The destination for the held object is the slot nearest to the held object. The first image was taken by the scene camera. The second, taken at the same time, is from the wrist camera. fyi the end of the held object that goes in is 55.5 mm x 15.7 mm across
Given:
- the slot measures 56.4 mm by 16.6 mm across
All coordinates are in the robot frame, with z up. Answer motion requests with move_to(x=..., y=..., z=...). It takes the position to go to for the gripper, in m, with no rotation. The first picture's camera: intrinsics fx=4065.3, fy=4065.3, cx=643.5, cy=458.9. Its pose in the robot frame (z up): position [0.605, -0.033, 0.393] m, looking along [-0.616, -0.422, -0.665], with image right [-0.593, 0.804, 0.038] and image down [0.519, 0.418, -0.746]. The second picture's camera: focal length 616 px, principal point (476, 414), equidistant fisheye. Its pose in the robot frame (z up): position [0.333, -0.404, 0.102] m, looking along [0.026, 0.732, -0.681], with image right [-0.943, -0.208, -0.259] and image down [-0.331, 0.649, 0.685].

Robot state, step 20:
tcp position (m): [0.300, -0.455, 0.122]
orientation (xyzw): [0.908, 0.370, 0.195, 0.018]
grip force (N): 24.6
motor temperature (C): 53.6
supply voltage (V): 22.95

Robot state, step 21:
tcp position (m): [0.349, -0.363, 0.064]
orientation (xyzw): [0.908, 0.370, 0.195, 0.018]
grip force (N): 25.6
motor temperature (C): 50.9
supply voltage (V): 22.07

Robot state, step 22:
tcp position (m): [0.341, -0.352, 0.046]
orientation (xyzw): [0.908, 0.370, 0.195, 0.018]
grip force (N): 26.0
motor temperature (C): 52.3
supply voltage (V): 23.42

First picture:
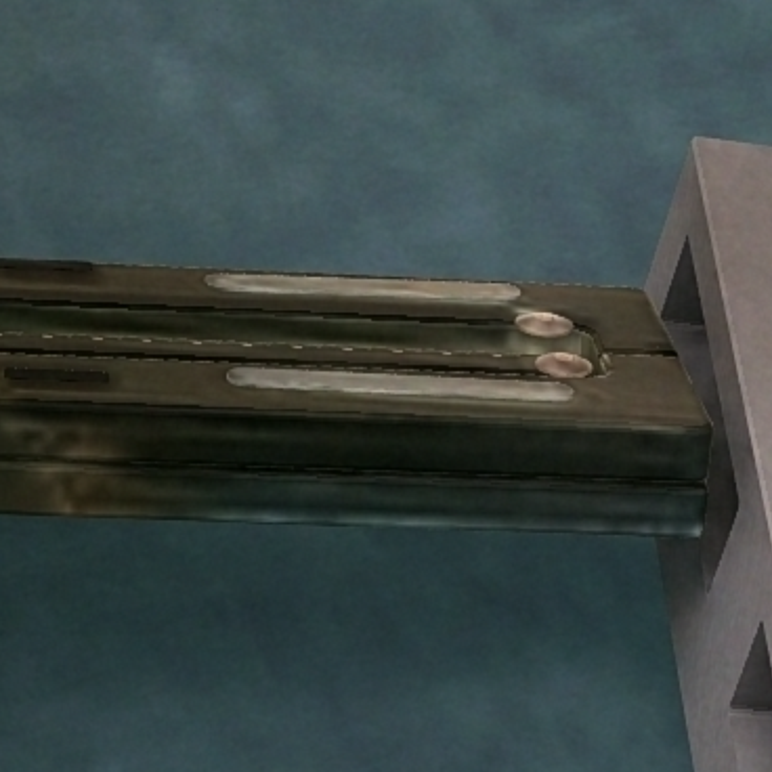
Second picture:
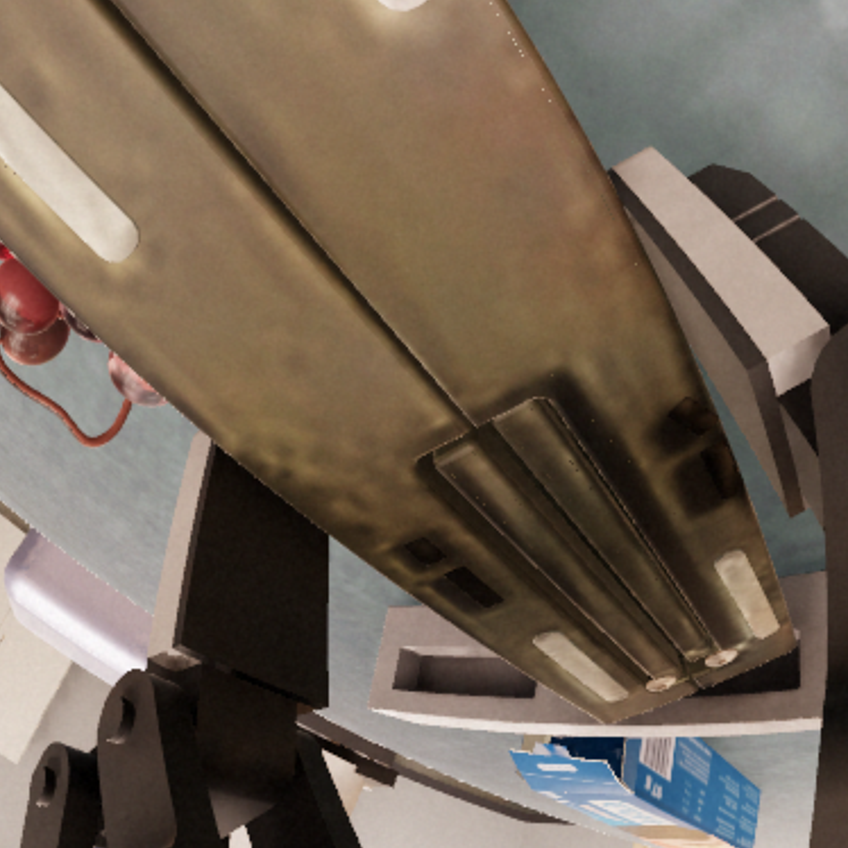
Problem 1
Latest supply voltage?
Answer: 23.42 V

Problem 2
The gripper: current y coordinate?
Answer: -0.352 m

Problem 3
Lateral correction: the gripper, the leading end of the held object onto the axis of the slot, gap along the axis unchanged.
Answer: move_to(x=0.341, y=-0.352, z=0.046)

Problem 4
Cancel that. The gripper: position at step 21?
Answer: [0.349, -0.363, 0.064]
